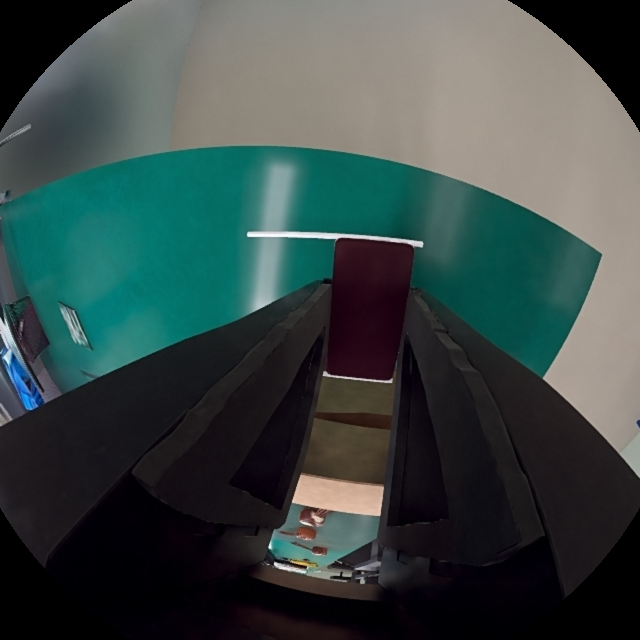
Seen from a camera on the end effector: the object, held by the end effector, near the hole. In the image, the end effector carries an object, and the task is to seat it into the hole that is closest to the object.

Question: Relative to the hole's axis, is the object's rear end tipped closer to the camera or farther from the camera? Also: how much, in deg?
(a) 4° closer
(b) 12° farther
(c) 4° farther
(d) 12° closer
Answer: b
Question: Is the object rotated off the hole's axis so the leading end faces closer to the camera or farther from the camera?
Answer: closer
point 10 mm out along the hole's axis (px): (363, 403)
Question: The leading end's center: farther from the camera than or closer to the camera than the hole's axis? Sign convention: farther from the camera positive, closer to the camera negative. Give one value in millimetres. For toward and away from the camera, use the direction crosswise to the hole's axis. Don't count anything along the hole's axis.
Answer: -11
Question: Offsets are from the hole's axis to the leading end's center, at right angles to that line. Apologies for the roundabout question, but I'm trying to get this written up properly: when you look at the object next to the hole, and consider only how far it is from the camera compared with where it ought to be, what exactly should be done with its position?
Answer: Move it farther from the camera
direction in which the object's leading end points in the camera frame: [-0.06, 0.96, 0.29]
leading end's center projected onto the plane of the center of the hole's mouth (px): (320, 434)
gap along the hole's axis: 33 mm
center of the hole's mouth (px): (360, 419)
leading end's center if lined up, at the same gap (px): (371, 360)
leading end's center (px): (322, 375)
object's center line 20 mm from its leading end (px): (327, 316)
